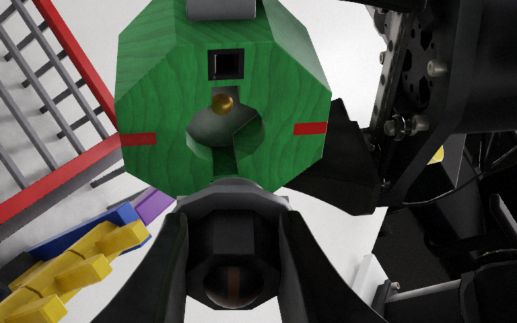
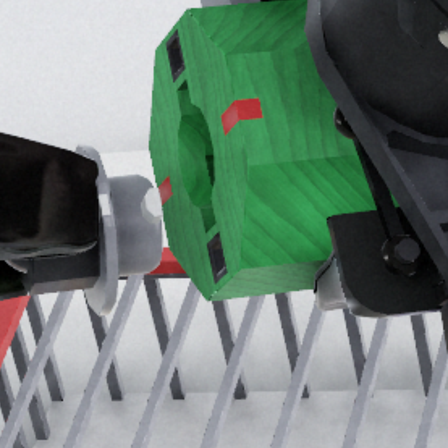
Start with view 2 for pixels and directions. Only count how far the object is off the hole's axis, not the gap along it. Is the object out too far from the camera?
No
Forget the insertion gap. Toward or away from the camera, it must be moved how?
Away from the camera
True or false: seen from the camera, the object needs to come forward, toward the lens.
False
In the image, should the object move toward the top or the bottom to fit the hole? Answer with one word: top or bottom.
top
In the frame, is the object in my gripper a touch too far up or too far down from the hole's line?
down
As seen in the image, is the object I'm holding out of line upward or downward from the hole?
downward
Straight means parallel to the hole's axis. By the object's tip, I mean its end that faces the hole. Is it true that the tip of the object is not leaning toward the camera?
No
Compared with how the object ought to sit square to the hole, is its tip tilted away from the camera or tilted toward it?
Toward it
